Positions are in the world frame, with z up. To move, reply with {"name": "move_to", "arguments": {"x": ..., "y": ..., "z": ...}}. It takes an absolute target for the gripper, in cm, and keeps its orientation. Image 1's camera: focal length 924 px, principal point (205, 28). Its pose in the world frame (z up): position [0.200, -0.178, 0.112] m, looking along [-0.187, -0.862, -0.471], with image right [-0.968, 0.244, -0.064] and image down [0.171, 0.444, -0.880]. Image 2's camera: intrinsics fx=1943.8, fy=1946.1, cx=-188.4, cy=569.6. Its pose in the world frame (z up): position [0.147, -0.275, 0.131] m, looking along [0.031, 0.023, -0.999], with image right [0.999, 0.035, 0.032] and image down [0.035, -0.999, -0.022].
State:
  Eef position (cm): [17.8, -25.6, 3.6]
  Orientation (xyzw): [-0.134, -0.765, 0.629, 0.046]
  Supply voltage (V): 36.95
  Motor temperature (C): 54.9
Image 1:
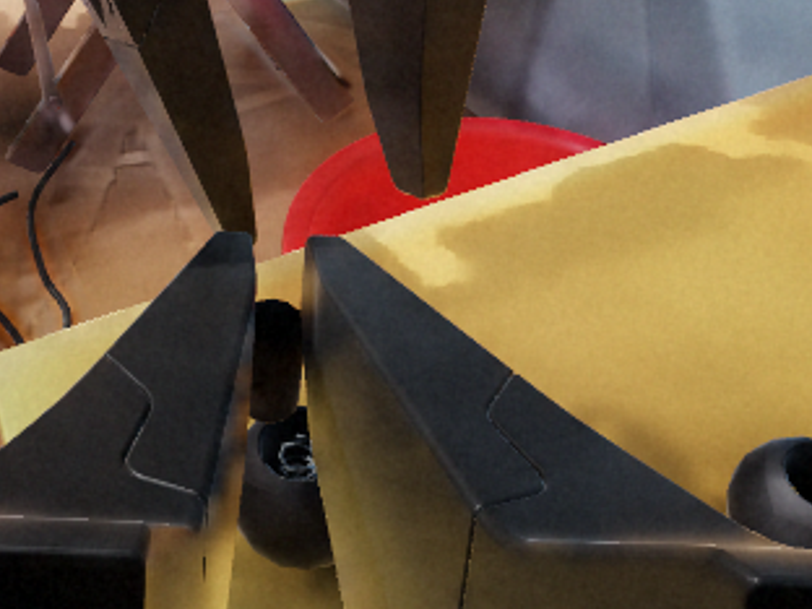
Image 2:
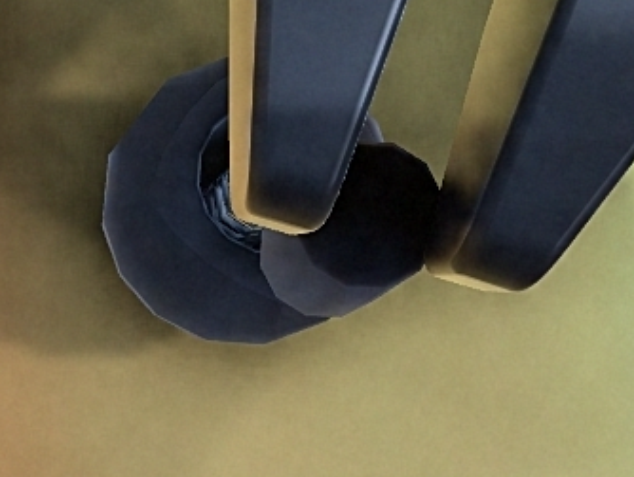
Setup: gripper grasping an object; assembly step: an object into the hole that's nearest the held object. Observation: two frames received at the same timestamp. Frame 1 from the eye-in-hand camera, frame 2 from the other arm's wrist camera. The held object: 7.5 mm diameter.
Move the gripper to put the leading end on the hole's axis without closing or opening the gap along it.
{"name": "move_to", "arguments": {"x": 17.6, "y": -25.1, "z": 3.6}}
